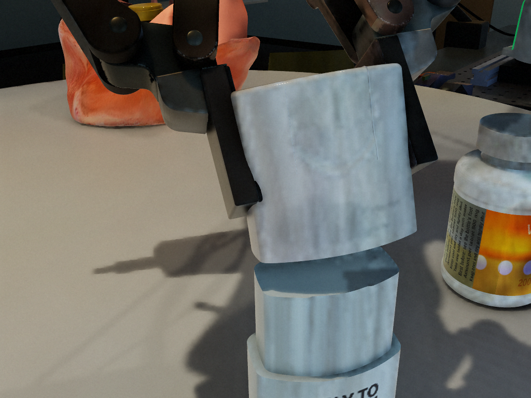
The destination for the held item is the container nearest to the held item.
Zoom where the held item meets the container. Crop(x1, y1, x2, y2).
crop(160, 40, 470, 350)
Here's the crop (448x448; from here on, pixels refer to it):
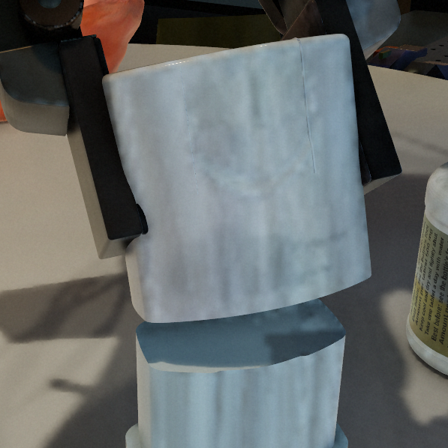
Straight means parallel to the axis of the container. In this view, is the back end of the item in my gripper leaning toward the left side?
Yes
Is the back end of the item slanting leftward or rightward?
It slants leftward.
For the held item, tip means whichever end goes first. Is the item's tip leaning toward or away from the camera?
It's leaning toward the camera.
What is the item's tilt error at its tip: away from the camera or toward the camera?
The tip is off by 13° toward the camera.
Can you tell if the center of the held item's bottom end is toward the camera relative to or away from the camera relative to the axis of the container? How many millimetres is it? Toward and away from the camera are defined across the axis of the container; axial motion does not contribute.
away, 4 mm
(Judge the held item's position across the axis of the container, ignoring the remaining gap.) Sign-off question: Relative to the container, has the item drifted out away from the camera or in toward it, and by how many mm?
Out away from the camera, 4 mm
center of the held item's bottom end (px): (249, 289)
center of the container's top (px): (239, 328)
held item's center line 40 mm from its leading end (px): (219, 81)
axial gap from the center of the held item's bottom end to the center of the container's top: 7 mm
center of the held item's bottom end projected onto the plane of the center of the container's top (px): (248, 318)
